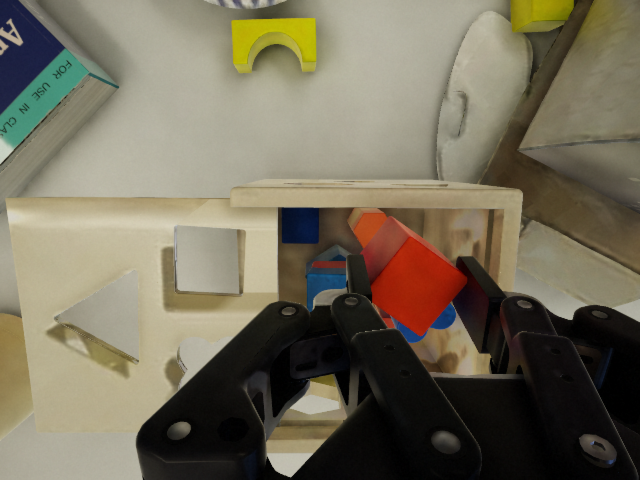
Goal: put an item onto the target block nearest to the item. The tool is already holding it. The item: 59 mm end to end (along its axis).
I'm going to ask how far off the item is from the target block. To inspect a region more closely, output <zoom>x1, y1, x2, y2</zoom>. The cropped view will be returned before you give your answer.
<zoom>340, 170, 460, 290</zoom>
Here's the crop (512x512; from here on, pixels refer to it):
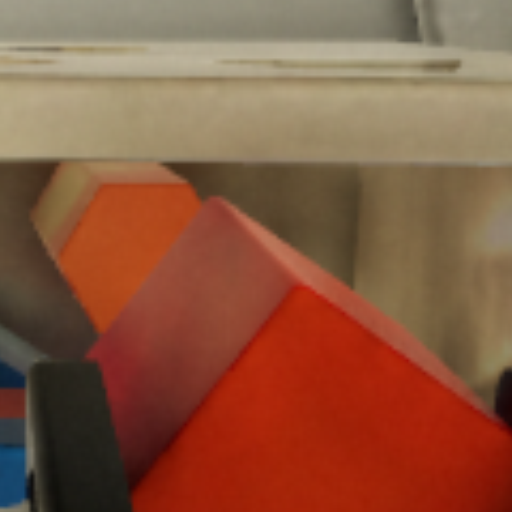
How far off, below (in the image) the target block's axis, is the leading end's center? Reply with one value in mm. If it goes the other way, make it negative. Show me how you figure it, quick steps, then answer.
Leading end at (233,354), target block at (144,259)
Gap along the axis ≈ 66.1 mm
Pushed straight on, it lands at (150,267)
Its miss has a component of 7.7 px toward the bottom of the picture
Scale that way ≈ 6.26 px/mm
Offset = 7.7 / 6.26 = 1.2 mm
Answer: +1.2
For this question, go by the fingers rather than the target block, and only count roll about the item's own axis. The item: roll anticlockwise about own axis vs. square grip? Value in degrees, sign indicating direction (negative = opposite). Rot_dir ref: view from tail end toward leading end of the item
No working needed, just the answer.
-35
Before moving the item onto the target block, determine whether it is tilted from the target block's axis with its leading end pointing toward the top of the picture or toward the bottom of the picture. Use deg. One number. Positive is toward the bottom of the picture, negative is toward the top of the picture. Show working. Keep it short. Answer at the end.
Leading end at (233,354)
50 mm back along its center line: (314,473)
If it were straight, that would be at (339,466)
The difference has a component of 6.7 px toward the bottom of the picture
At about 10.44 px/mm, that's 6.7 / 10.44 = 0.6 mm
Its tail end leans asin(0.6 / 50) = 1° that way, so its leading end points toward the top of the picture
Answer: -1
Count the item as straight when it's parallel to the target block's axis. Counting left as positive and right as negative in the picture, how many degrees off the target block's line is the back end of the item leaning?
3°
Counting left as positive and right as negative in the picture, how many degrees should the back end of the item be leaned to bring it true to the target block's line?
-3°
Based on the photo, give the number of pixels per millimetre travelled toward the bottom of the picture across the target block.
6.3
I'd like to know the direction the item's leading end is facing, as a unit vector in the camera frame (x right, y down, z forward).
[0.03, -0.19, 0.98]
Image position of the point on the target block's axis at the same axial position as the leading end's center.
(225,344)
